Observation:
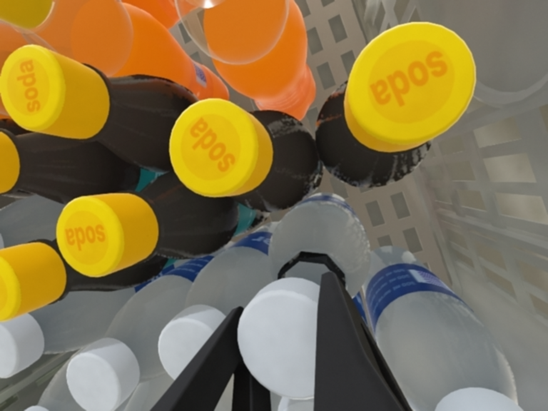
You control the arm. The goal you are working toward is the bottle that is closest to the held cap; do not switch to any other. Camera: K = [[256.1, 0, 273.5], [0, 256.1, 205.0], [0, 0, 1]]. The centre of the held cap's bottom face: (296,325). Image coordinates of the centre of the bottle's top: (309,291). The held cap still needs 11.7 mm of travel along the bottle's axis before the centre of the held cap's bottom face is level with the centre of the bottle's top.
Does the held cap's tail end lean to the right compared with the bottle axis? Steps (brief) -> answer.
Leading end at (296,325)
10 mm back along its center line: (288,342)
If it were straight, that would be at (291,345)
The difference has a component of 4.3 px to the left
At about 3.78 px/mm, that's 4.3 / 3.78 = 1.1 mm
Its tail end leans asin(1.1 / 10) = 6° that way, so its leading end points to the right
Answer: No

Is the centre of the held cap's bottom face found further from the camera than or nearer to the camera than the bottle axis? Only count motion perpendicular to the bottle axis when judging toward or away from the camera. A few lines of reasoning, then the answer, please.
Leading end at (296,325), bottle at (309,291)
Gap along the axis ≈ 11.7 mm
Pushed straight on, it lands at (301,306)
Its miss has a component of 16.9 px further from the camera
Scale that way ≈ 2.69 px/mm
Offset = 16.9 / 2.69 = 6.3 mm
Answer: Further

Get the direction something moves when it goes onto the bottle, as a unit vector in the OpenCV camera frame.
[0.23, -0.10, 0.97]

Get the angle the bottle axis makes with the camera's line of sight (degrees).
25

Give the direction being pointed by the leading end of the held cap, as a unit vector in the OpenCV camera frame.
[0.32, -0.04, 0.95]
